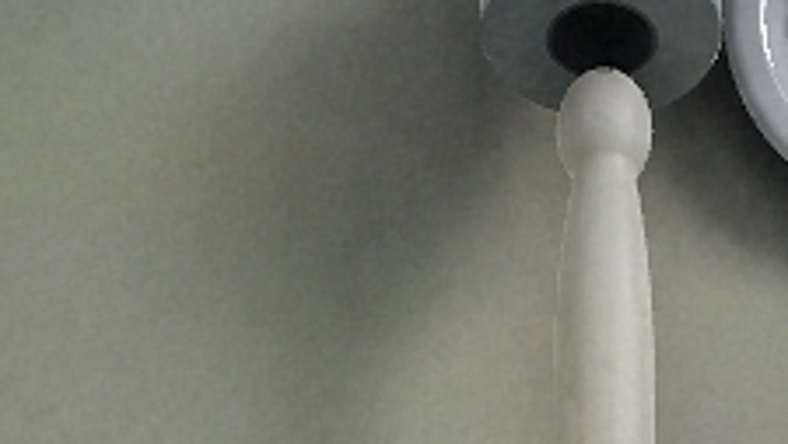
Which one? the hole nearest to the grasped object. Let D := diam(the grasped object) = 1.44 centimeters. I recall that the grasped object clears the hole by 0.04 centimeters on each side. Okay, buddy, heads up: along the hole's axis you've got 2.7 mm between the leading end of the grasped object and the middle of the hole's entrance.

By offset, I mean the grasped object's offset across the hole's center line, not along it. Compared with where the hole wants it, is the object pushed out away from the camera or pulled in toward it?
Pushed out

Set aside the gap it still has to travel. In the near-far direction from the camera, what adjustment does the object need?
Move it nearer the camera.
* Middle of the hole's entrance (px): (601, 41)
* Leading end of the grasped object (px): (604, 77)
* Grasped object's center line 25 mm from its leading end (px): (604, 221)
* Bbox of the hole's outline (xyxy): [550, 3, 652, 76]
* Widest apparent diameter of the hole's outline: 102 px
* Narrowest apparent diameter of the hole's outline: 73 px
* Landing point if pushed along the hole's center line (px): (604, 62)
